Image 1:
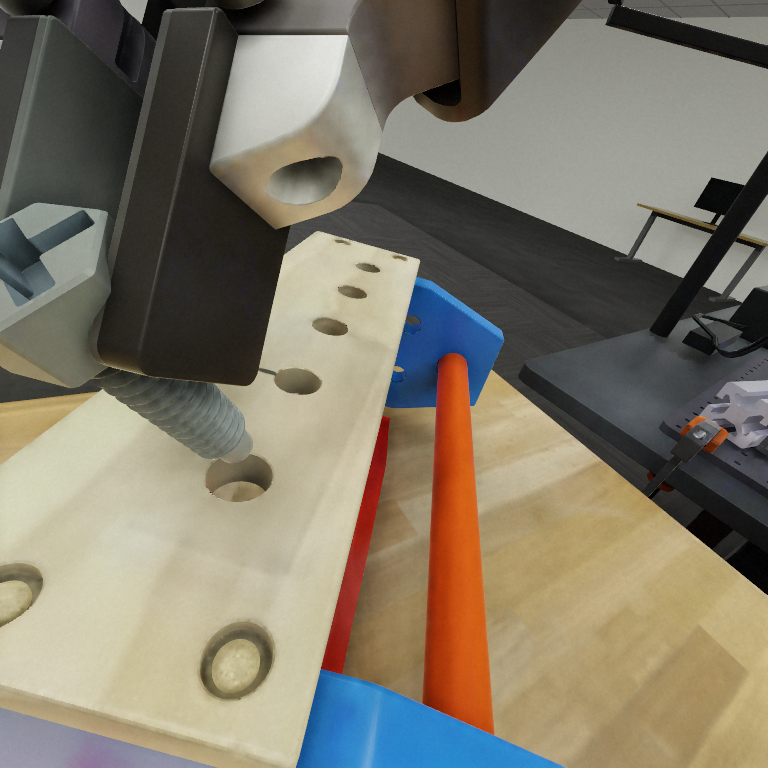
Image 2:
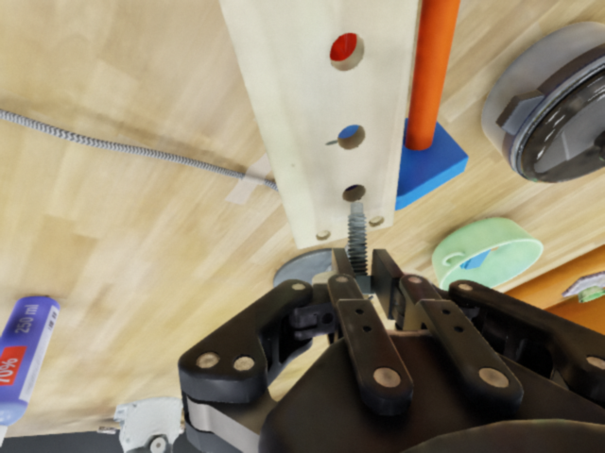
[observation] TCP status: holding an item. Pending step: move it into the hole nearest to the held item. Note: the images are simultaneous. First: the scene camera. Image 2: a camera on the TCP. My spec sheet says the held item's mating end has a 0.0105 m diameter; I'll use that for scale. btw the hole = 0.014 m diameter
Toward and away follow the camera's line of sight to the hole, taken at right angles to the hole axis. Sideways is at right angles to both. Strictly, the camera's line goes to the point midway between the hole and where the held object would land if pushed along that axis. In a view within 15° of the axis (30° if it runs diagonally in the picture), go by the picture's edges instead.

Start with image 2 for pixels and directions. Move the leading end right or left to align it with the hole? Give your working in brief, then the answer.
Leading end at [356, 203], hole at [354, 193]
Gap along the axis ≈ 8.1 mm
Pushed straight in, it lands at [352, 193]
Its miss has a component of 1.5 px left
Scale that way ≈ 1.7 px/mm
Offset = 1.5 / 1.7 = 0.9 mm
Answer: Right
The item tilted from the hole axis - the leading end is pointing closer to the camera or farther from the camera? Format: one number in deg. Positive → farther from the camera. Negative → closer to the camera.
-25
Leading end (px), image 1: [237, 447]
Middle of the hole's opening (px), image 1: [240, 475]
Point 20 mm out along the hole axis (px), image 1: [242, 404]
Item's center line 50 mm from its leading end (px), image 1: [28, 269]
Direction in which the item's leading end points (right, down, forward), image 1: [0.12, 0.50, 0.86]
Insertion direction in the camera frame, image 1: [-0.22, 0.81, 0.55]
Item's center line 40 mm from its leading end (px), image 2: [358, 272]
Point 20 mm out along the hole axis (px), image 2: [364, 218]
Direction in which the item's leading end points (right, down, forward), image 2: [0.01, -0.99, 0.17]
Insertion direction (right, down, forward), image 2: [-0.19, -0.75, 0.63]
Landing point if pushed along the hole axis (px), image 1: [236, 473]
